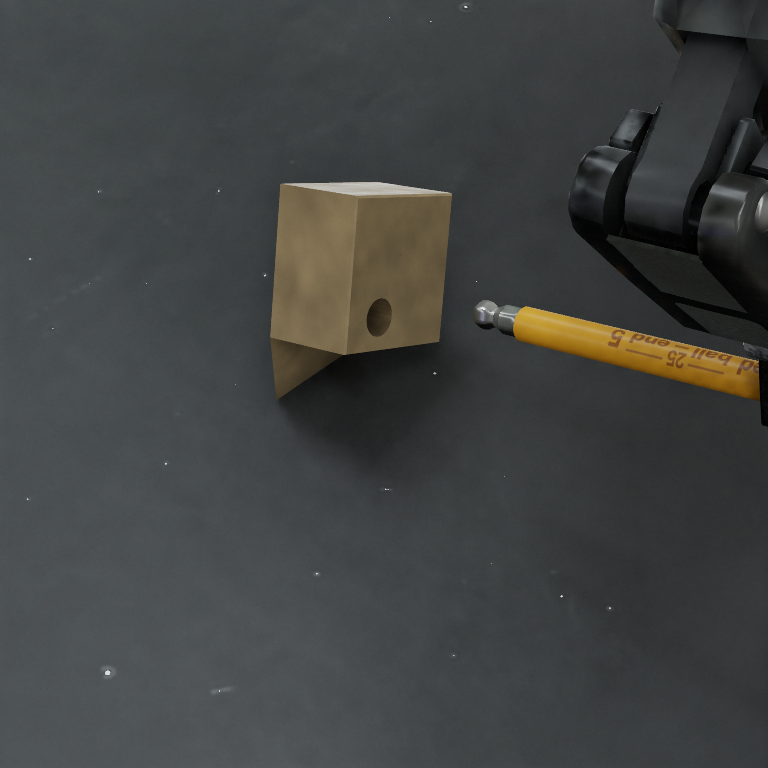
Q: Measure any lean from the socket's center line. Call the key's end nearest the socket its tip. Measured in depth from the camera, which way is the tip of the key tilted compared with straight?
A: Toward the camera
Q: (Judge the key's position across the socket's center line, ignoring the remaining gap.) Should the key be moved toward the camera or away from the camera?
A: away from the camera
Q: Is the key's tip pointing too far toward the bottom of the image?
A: No
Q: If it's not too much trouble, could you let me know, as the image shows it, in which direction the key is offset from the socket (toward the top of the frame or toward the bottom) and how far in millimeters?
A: Toward the top of the frame, 5.7 mm
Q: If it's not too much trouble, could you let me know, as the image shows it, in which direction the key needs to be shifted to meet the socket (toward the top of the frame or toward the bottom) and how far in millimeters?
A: Toward the bottom of the frame, 5.7 mm
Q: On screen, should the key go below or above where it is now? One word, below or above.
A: below
